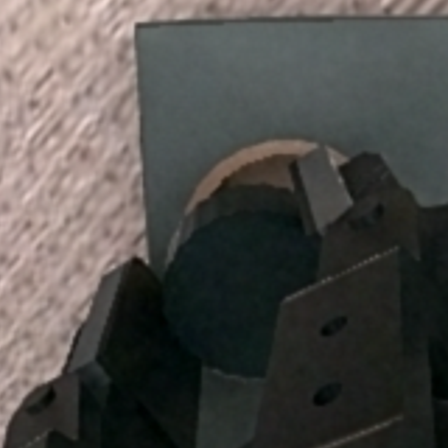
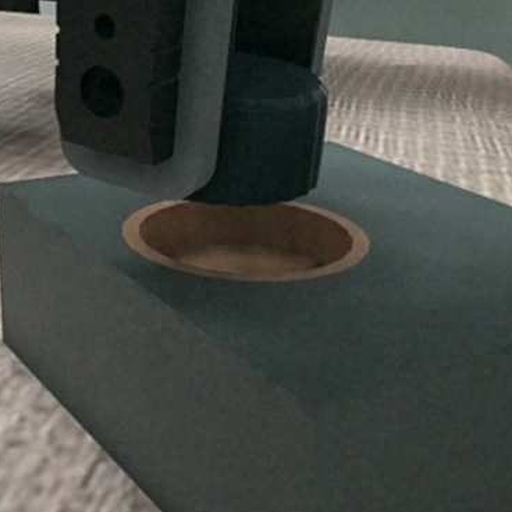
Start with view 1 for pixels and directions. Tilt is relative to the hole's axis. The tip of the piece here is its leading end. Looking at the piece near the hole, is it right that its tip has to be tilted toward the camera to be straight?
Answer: No
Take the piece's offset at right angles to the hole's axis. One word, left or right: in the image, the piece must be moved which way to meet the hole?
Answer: right
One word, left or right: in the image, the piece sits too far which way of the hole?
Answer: left
